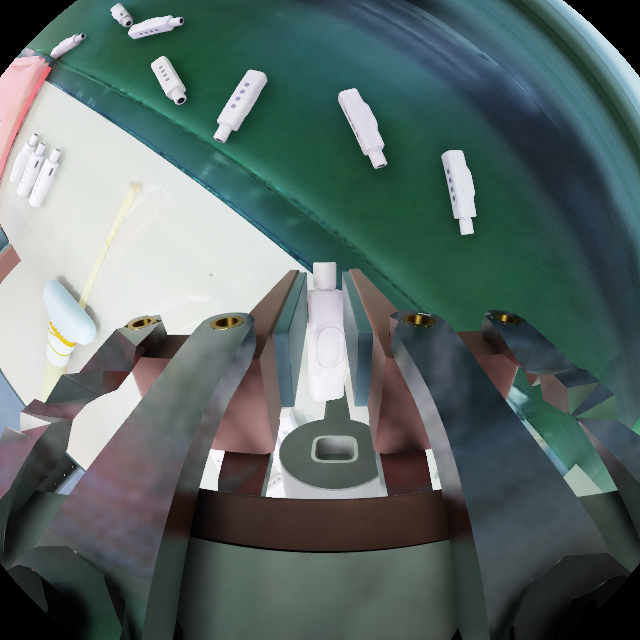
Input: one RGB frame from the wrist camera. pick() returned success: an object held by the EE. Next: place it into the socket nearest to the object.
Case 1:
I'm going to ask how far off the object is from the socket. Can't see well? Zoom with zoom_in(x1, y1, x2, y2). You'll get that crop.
zoom_in(210, 270, 480, 540)
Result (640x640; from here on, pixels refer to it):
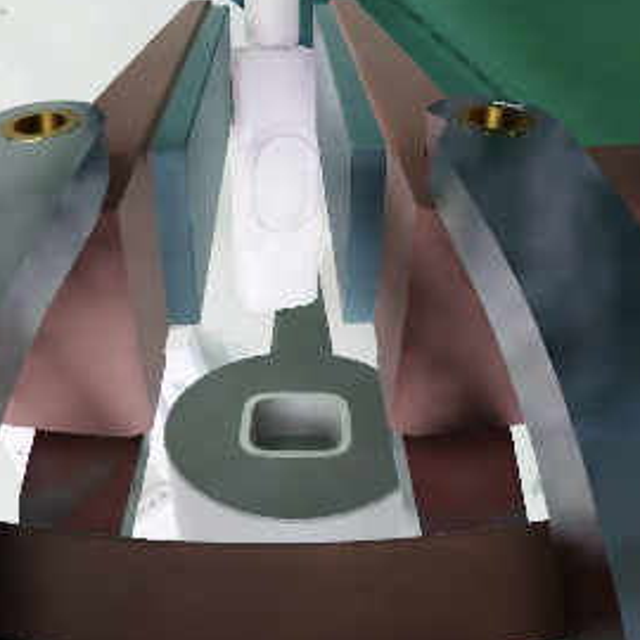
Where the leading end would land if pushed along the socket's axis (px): [276, 383]

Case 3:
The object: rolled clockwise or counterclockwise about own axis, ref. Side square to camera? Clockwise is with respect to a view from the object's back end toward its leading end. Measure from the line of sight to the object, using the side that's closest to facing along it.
Counterclockwise

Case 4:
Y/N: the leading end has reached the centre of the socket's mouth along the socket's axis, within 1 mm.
No
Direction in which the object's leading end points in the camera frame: [0.02, 0.97, 0.25]
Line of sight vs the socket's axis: 49°
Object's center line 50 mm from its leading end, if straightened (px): [270, 23]

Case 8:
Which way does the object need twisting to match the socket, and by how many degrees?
Clockwise, 17°
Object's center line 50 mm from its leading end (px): [272, 23]

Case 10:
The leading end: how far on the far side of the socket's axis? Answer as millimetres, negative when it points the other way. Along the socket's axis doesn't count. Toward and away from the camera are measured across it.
+12.7

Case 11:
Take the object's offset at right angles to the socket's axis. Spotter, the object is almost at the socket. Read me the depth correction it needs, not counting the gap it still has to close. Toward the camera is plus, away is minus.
+12.7 mm
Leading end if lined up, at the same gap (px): [296, 330]

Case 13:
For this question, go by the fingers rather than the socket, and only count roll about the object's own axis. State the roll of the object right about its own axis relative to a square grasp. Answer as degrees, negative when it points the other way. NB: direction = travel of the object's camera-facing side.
+15
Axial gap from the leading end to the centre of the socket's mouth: 21.1 mm
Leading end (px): [275, 294]
